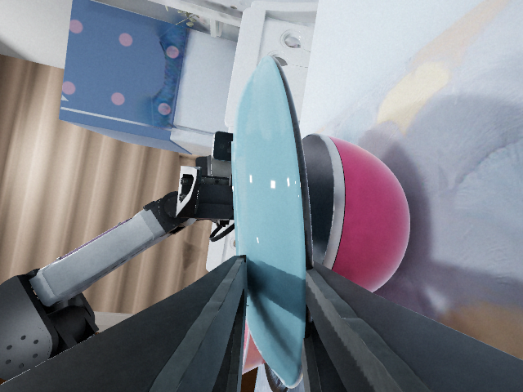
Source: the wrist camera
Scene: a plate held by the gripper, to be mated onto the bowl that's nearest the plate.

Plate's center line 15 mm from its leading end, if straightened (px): [244, 208]
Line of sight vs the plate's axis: 82°
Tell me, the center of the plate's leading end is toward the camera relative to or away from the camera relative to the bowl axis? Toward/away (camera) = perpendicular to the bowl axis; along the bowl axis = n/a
Toward
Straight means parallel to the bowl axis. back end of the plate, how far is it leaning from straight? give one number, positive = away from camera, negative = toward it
+3°
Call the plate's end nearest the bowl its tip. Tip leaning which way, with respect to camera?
Toward the camera.
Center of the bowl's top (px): [292, 214]
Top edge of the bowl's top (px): [303, 137]
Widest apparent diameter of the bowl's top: 173 px
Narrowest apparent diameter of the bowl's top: 59 px
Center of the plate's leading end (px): [265, 211]
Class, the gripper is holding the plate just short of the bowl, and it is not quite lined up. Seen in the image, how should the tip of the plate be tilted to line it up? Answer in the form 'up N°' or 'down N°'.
down 12°
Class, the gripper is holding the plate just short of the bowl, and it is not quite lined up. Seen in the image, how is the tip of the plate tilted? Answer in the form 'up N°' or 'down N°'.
up 12°
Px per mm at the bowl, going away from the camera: 0.4
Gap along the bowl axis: 22.3 mm
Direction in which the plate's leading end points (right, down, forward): [0.99, -0.05, 0.12]
